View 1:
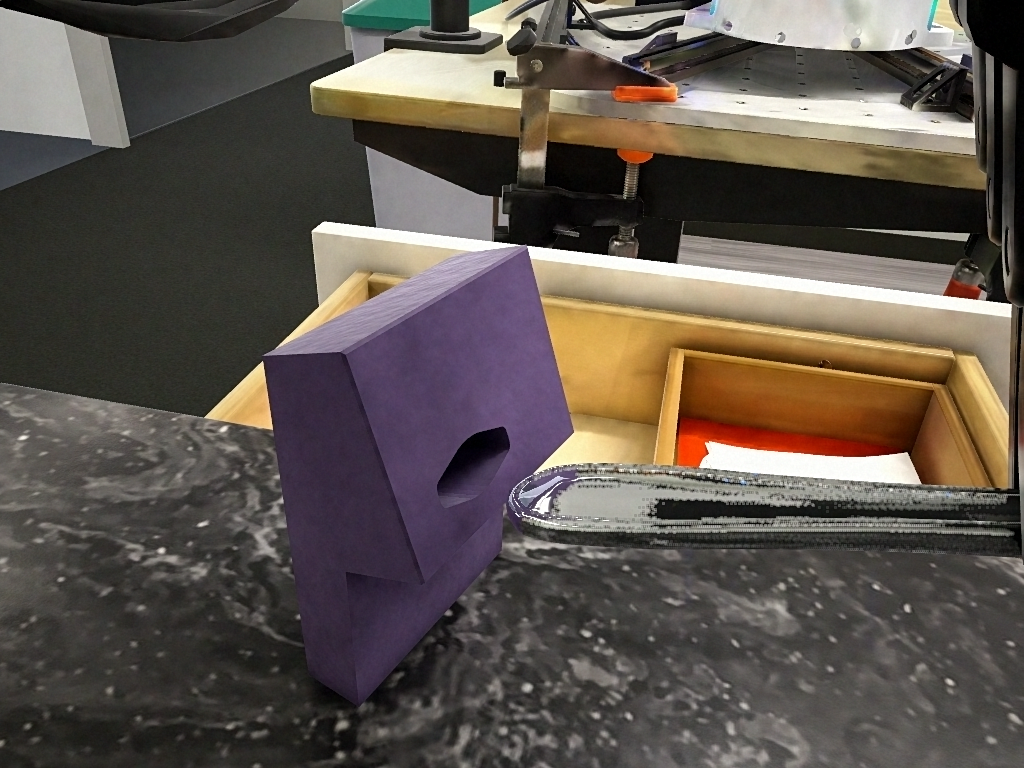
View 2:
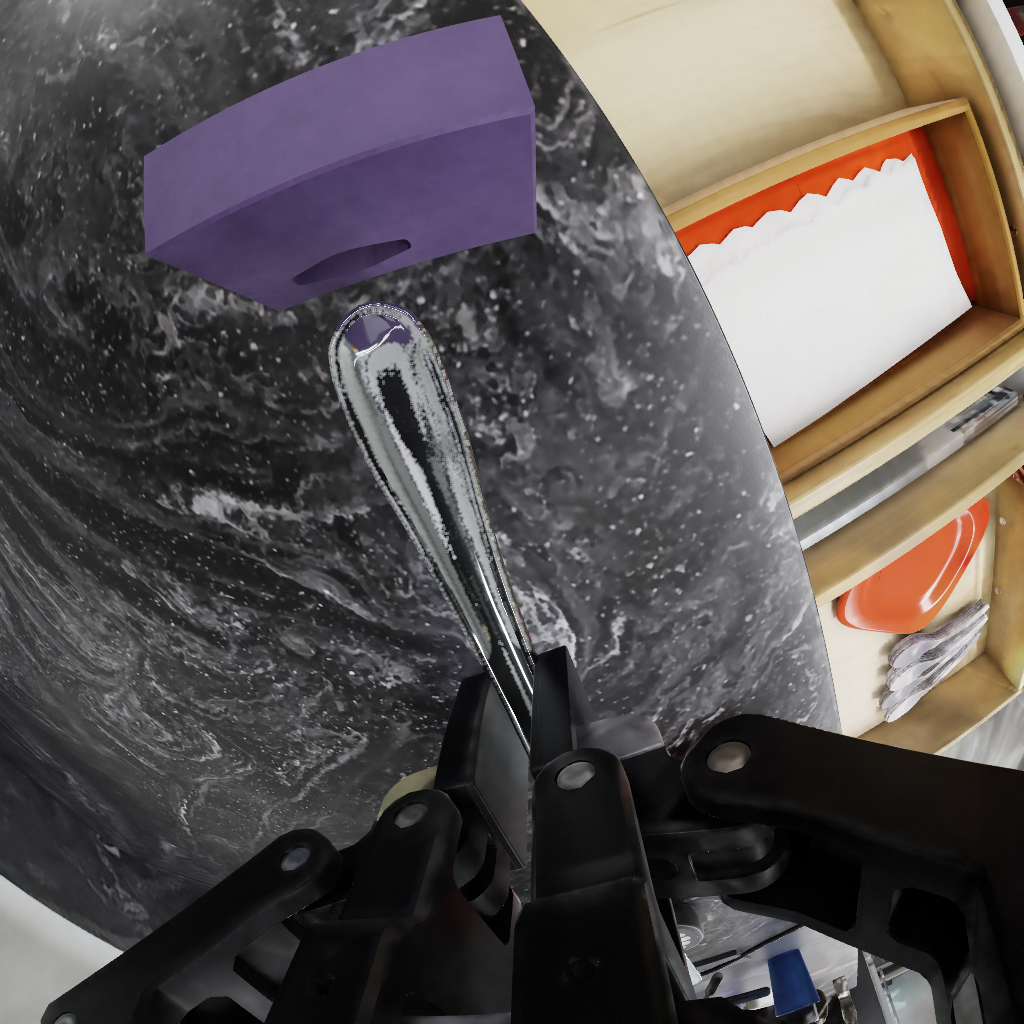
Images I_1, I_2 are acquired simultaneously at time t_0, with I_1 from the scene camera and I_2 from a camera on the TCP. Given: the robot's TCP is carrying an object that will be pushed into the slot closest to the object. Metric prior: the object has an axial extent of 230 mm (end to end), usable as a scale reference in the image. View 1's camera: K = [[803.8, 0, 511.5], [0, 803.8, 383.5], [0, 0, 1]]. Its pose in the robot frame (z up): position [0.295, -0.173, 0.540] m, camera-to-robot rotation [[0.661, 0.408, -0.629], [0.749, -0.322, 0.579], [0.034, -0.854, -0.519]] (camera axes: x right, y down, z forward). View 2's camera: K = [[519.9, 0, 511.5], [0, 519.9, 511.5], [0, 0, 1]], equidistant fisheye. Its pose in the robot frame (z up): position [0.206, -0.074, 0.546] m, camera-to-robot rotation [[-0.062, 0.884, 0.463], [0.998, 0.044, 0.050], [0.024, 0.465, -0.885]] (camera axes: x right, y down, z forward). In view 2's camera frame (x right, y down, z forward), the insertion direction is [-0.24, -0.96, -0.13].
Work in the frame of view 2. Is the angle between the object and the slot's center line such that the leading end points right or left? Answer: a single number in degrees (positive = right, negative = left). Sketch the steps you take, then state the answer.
Leading end at (360, 306)
50 mm back along its center line: (463, 554)
If it were straight, that would be at (424, 568)
The difference has a component of 40.9 px right
At about 5.41 px/mm, that's 40.9 / 5.41 = 7.6 mm
Its tail end leans asin(7.6 / 50) = 9° that way, so its leading end points left
So: -9

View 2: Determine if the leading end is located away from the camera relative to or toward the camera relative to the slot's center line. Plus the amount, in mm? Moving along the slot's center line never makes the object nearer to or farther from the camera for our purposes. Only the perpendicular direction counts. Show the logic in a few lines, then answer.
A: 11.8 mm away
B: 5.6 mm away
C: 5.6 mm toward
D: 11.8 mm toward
View 2: leading end at (360, 306), slot at (350, 262)
View 1: leading end at (510, 498), slot at (475, 465)
Let g be the gap along the axis, d the offset away from view 2's camera, and s the offset to the right in view 2
s ≈ 0.2 mm
In view 2 it looks 8.5 mm out along the axis: 0.92 g + 0.4 d = 8.5
In view 1 it looks 5.3 mm across the axis (down is positive): 0.96 d - 0.27 s = 5.3
Solving: g = 6.8 mm, d = 5.6 mm
So: B
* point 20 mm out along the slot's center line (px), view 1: (572, 471)
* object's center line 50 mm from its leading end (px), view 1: (815, 506)
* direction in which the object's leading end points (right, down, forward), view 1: [-0.89, 0.04, 0.45]
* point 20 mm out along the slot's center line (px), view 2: (372, 367)
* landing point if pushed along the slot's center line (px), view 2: (353, 273)
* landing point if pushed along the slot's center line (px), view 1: (479, 495)
